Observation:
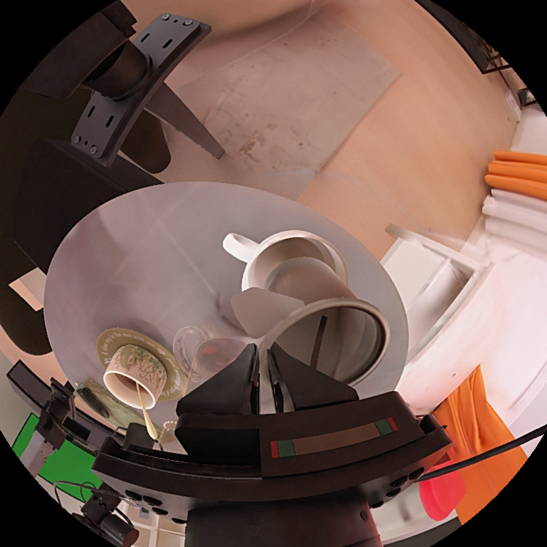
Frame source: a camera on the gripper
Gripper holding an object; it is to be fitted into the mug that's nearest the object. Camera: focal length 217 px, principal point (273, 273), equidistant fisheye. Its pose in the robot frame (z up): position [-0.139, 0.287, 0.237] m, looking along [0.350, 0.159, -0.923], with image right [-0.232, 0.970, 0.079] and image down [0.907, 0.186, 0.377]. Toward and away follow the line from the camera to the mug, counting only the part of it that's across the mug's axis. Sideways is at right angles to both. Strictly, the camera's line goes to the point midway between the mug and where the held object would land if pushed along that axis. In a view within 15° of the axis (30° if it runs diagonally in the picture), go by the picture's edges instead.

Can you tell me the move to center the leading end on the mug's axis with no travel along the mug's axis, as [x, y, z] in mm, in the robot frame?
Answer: [-2.9, -3.4, 0.0]

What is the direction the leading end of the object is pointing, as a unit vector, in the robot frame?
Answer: [-0.01, -0.01, -1.00]

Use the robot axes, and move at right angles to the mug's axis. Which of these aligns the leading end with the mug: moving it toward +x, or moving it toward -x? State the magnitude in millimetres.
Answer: 2.9 mm -x

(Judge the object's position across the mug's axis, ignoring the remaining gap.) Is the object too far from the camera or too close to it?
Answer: Too far from the camera, by 4.3 mm.

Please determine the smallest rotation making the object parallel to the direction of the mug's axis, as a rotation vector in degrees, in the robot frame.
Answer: [0, -1, 0]

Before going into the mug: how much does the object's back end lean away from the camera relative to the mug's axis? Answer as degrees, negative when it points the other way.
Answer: 1
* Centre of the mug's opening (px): (297, 288)
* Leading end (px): (301, 293)
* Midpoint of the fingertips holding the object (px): (263, 352)
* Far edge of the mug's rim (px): (313, 326)
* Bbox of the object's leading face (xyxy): [262, 256, 337, 325]
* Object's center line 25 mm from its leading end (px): (307, 308)
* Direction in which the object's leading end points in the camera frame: [-0.08, -0.39, 0.92]
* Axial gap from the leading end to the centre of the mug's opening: 3.6 mm
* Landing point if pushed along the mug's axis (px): (300, 292)
